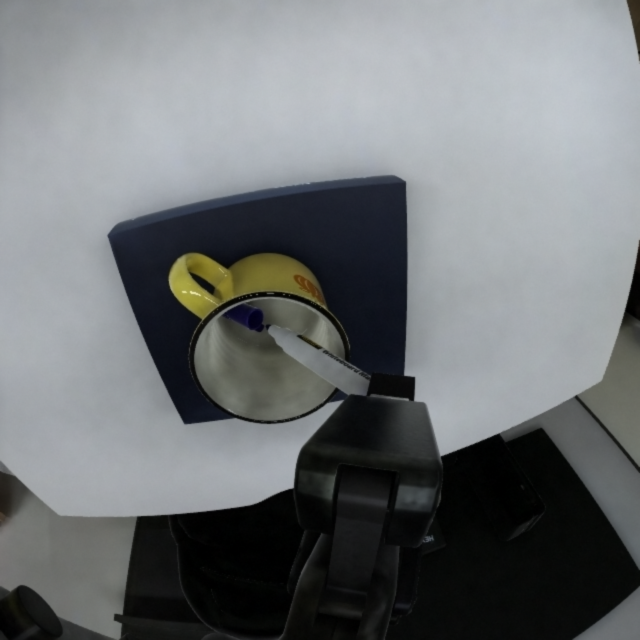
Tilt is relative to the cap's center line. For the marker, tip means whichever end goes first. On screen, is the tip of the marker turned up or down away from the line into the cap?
up
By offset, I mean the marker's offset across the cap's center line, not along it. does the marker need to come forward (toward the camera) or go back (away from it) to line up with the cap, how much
forward, 5 mm
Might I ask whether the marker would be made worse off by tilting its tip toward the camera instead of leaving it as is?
No
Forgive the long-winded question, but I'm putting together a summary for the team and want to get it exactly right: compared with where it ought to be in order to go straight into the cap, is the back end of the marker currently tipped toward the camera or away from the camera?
Toward
